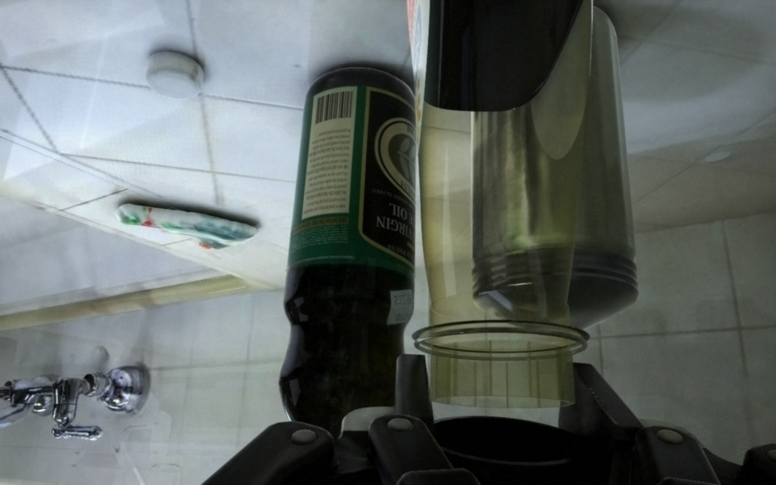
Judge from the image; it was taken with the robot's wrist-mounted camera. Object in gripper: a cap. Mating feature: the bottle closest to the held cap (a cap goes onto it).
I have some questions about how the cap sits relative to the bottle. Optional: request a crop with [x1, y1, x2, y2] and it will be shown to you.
[340, 195, 630, 485]
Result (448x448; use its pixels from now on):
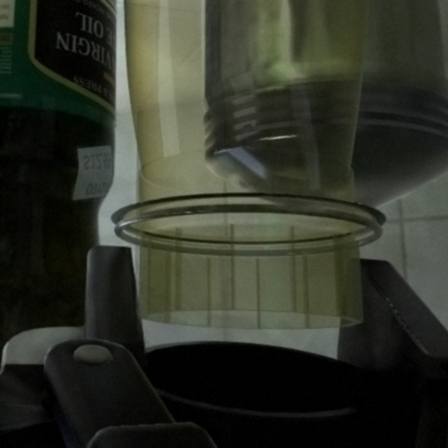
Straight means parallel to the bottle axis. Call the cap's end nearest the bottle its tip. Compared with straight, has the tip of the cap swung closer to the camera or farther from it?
closer
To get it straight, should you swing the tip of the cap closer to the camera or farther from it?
farther
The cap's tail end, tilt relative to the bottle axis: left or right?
left
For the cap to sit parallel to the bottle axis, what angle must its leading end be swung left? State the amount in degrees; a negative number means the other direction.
4
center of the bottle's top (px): (247, 320)
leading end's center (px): (250, 373)
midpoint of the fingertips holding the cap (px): (231, 300)
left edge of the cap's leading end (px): (119, 360)
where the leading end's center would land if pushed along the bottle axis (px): (249, 320)
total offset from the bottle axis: 0.5 mm
